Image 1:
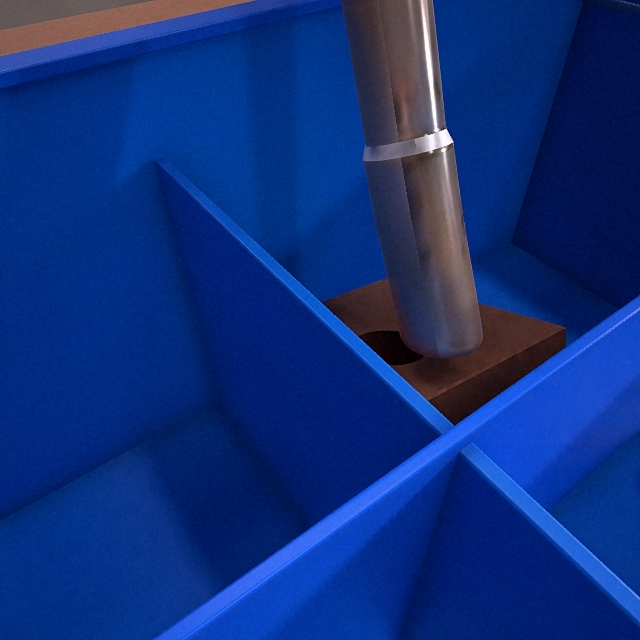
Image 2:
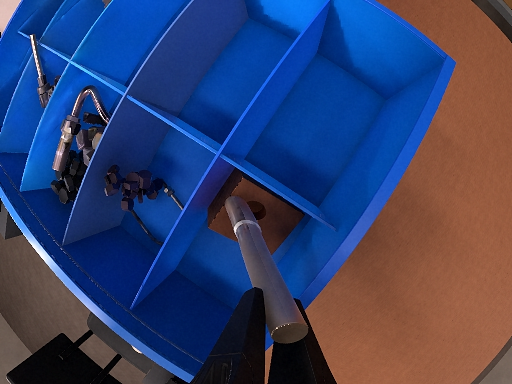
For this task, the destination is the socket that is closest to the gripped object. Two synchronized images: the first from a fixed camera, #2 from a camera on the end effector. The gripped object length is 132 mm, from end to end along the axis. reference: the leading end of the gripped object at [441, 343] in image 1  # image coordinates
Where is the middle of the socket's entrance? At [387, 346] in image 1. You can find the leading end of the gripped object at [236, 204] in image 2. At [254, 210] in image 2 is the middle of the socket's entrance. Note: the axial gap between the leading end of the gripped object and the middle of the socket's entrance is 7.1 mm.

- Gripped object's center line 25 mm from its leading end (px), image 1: [424, 241]
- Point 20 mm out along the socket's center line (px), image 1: [377, 277]
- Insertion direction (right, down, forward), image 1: [0.17, 0.91, 0.37]
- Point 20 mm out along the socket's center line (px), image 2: [258, 221]
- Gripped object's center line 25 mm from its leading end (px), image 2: [241, 217]
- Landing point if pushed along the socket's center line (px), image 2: [235, 200]
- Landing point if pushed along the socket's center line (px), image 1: [443, 370]
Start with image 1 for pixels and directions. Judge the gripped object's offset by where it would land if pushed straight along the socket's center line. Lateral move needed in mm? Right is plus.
-13 mm
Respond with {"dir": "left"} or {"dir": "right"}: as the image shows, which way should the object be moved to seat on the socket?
{"dir": "left"}
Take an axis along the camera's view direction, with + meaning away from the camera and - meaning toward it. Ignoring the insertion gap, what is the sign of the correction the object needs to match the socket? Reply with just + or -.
+
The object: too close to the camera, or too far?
Too close
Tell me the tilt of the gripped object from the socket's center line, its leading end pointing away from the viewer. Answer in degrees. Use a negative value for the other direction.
1
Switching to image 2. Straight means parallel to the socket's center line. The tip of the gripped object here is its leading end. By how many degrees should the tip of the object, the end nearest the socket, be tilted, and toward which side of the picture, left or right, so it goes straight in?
4° to the right
